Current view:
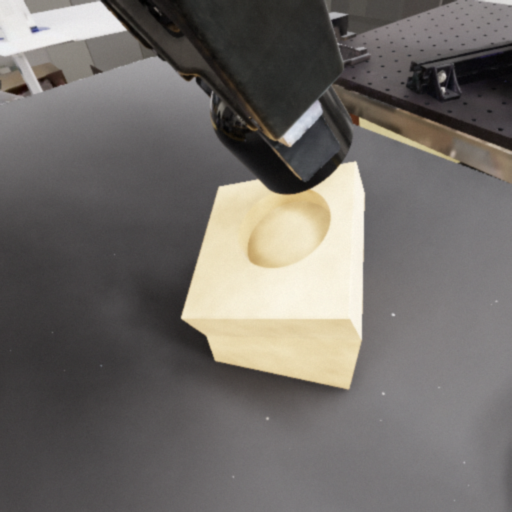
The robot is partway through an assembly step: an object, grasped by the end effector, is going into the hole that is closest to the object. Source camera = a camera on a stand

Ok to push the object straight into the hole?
No. Swing the object's rear end 12° right and 4° away from the camera, pivoting on its leading end. Move the object 27.5 mm left and 12.4 mm toward the camera. Then slide it straight in.
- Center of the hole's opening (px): (282, 225)
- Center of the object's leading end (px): (302, 148)
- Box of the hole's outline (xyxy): [238, 187, 330, 267]
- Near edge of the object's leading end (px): (323, 181)
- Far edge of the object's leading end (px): (285, 120)
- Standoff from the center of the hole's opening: 30.8 mm
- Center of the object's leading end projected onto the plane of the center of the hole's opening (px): (318, 188)
